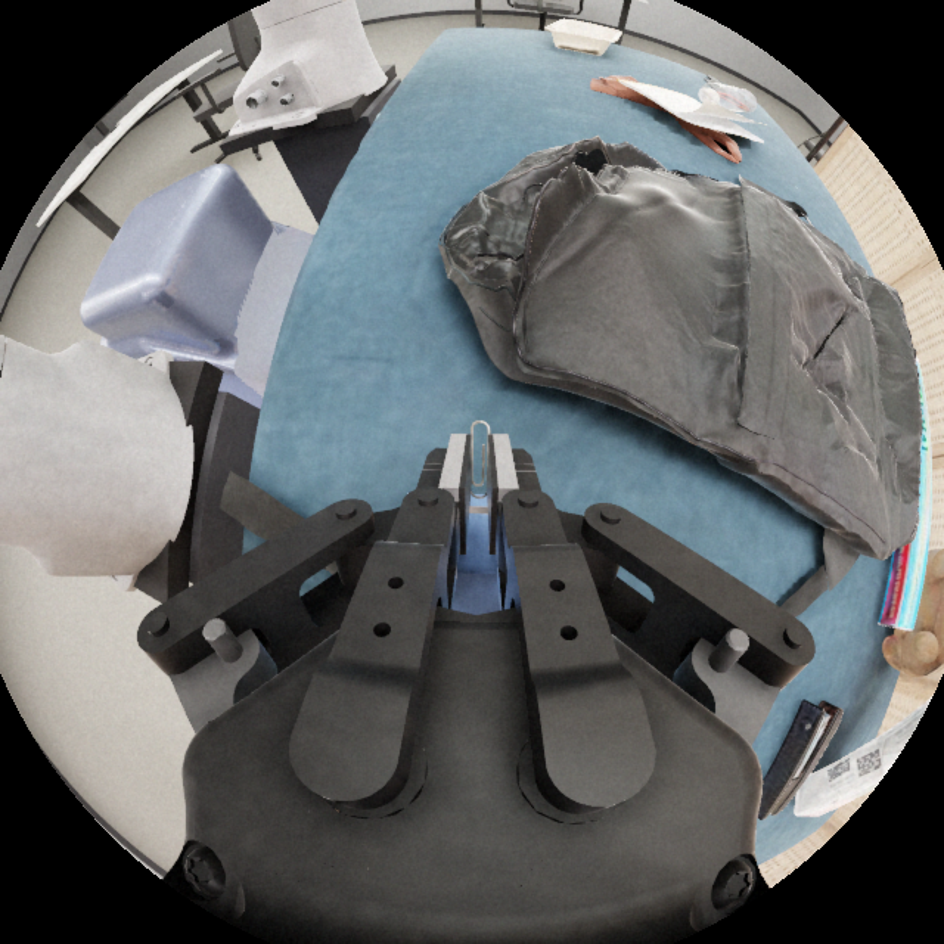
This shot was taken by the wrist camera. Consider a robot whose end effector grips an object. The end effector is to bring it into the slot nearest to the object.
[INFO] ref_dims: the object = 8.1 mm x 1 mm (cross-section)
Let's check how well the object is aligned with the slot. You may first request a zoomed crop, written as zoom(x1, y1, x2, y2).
zoom(390, 420, 560, 590)
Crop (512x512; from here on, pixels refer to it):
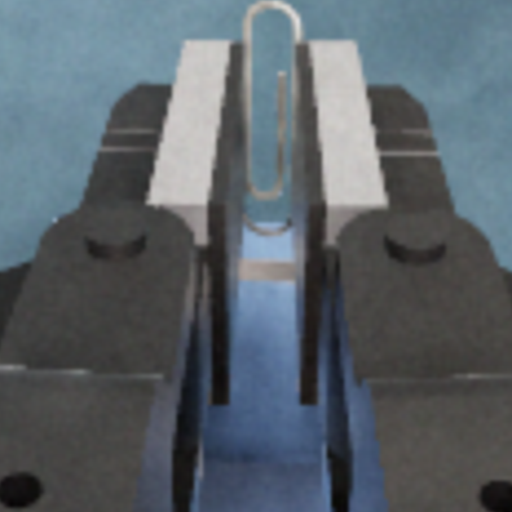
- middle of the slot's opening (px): (259, 270)
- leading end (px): (265, 236)
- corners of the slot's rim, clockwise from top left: (217, 259), (303, 262), (302, 281), (214, 277)
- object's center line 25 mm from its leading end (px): (268, 42)
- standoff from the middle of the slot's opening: 10 mm
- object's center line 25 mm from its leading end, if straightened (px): (269, 43)
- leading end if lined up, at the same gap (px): (260, 204)
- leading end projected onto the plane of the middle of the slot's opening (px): (263, 303)
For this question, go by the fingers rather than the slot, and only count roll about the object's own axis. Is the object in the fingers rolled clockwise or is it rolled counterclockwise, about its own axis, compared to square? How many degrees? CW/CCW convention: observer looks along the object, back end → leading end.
Unclear from this view: somewhere between 34° clockwise and 2° clockwise. I'd look again from closer, or from another side.
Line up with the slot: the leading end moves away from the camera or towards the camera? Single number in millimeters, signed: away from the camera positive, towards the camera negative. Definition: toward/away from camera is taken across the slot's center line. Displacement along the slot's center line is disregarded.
8
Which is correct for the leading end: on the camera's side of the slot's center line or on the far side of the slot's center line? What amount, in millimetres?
camera's side, 8 mm
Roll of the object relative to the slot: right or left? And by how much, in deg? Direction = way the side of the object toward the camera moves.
Hard to tell from this view: somewhere between 32° left and 0°. A closer look or another angle would help.
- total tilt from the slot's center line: 1°
